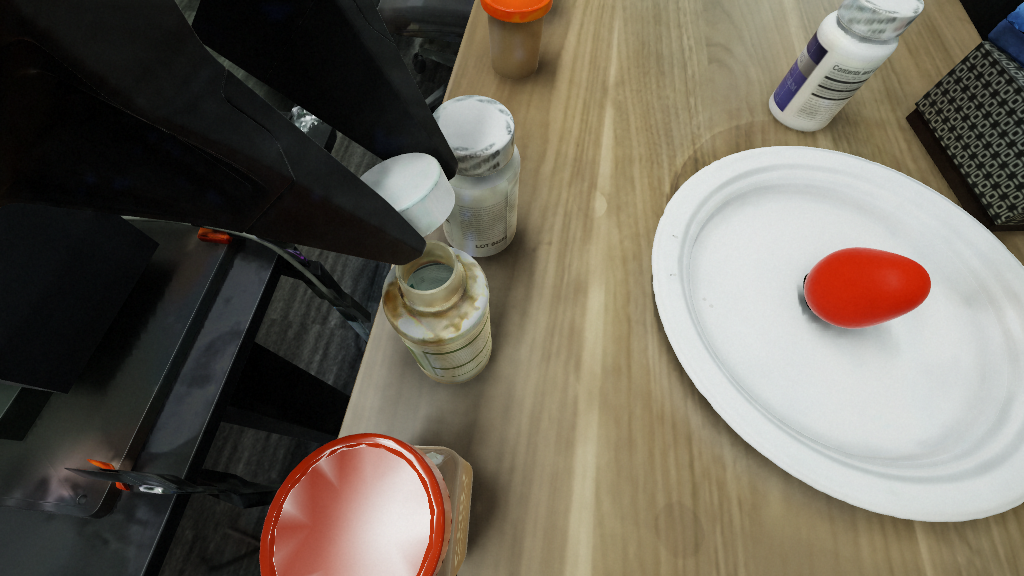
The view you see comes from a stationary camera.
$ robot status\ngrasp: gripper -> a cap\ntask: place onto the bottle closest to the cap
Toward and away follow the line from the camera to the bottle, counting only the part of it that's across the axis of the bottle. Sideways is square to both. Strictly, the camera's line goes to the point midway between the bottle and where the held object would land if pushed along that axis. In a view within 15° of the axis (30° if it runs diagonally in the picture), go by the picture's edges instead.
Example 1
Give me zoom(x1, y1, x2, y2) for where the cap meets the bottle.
zoom(300, 140, 490, 330)
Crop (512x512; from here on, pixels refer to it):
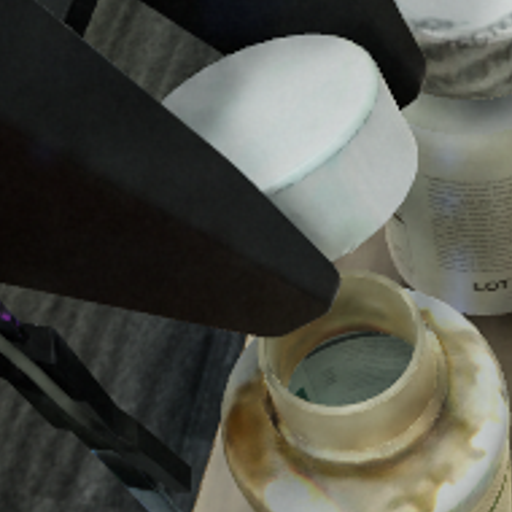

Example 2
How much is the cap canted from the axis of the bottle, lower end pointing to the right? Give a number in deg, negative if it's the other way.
+10.4

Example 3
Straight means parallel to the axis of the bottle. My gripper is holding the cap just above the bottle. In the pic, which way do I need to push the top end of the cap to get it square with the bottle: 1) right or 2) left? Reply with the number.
1

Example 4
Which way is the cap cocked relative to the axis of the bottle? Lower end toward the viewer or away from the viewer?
toward

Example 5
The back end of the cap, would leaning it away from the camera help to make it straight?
No
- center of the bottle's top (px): (341, 338)
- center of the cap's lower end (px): (297, 195)
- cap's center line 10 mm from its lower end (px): (252, 118)
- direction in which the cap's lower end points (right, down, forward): [0.25, 0.61, 0.75]

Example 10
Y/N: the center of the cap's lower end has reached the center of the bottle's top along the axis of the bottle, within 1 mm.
no
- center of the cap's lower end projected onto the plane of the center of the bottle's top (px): (344, 337)
